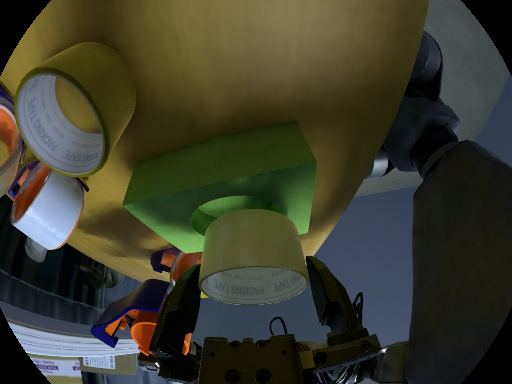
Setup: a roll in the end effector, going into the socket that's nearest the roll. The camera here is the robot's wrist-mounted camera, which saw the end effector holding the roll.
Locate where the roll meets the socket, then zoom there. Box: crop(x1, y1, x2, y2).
crop(140, 140, 360, 360)
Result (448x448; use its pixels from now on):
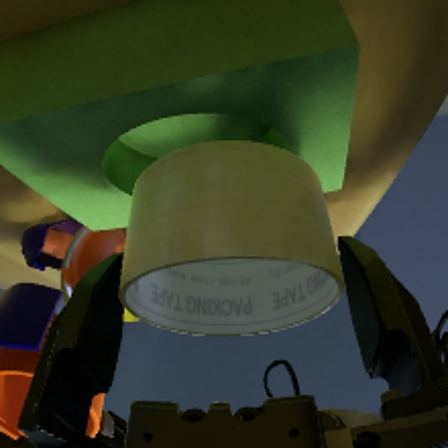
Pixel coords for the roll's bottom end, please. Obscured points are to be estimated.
[228, 206]
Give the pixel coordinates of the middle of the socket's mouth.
[197, 169]
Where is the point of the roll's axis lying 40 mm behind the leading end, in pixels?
[231, 294]
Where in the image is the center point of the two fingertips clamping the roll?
[228, 248]
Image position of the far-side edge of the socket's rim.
[203, 204]
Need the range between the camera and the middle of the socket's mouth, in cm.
17.1 cm
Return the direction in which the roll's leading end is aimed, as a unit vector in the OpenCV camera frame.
[-0.05, -0.64, 0.76]
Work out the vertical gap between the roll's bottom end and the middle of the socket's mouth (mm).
17.5 mm
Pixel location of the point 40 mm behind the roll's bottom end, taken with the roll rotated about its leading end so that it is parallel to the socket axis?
[240, 299]
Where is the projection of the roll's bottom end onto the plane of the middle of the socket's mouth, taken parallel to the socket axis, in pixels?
[223, 169]
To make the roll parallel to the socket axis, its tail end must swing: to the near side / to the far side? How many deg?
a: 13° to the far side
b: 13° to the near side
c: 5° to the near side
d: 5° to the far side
a
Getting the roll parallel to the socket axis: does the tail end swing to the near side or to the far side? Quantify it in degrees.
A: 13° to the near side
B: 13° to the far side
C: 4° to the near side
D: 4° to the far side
B
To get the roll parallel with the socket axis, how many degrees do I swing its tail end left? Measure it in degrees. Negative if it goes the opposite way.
-4
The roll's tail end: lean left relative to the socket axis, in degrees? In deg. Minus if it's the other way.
4
